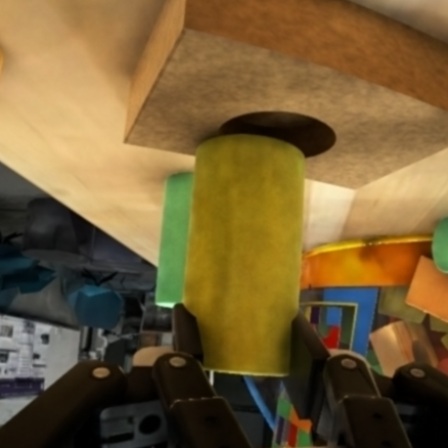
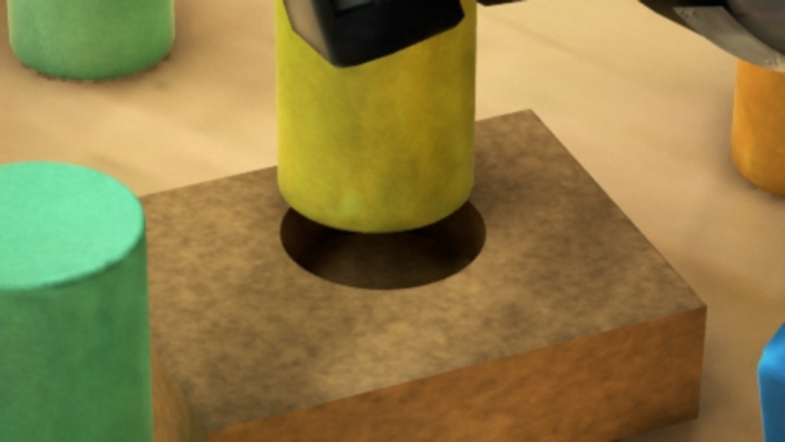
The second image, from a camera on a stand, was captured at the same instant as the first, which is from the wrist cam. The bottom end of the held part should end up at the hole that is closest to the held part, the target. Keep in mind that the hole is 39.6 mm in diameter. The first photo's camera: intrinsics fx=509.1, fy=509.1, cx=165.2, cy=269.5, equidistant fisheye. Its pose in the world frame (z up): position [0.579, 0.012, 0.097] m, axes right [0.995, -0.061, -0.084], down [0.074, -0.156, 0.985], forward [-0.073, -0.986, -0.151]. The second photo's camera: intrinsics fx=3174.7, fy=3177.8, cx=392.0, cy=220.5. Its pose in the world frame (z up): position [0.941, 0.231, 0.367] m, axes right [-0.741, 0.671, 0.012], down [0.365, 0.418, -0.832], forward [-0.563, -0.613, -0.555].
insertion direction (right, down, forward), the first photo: [0.08, -0.99, 0.15]
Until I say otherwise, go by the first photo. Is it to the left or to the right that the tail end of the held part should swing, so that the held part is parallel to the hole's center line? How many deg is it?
right, 1.1°
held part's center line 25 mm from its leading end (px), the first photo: (246, 224)
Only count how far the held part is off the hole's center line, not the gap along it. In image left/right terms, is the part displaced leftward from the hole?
Yes
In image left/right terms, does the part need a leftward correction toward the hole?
No
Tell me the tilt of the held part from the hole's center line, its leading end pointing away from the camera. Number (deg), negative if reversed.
-1.2
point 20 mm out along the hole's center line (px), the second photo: (384, 143)
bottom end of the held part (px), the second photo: (375, 183)
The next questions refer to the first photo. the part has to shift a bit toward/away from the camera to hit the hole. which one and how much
toward, 10 mm
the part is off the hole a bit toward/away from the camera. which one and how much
away, 10 mm
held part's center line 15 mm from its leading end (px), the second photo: (376, 117)
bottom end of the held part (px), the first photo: (250, 154)
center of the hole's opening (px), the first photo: (276, 138)
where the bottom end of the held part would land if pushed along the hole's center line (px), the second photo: (375, 193)
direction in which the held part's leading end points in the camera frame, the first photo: [0.10, -0.99, 0.13]
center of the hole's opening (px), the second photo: (383, 231)
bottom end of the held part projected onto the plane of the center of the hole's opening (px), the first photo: (250, 148)
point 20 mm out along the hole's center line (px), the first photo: (275, 195)
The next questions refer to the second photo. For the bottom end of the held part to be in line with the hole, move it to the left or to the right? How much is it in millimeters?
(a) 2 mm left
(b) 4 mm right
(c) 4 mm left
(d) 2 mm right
d
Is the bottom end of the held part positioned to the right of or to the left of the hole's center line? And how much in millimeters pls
left, 2 mm
